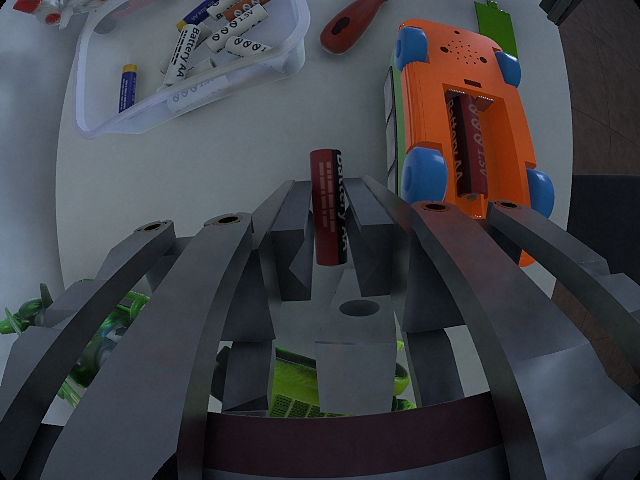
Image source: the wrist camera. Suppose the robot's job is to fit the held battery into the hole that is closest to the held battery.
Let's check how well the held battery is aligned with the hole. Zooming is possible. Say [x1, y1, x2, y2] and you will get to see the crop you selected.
[220, 150, 480, 410]
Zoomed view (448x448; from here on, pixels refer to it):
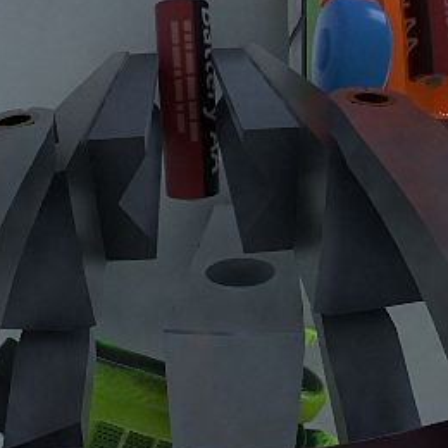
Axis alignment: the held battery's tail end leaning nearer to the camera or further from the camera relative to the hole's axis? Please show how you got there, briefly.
If it were straight, the held battery would be seen about 74° from end-on
It's seen about 79° from end-on
Its tail end leans 79 - 74 = 5° further from the camera, so its leading end points nearer to the camera
Answer: Further
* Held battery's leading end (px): [193, 199]
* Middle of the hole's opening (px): [240, 271]
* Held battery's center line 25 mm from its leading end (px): [187, 101]
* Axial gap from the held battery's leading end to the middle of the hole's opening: 20.9 mm
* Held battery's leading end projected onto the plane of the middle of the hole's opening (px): [197, 273]
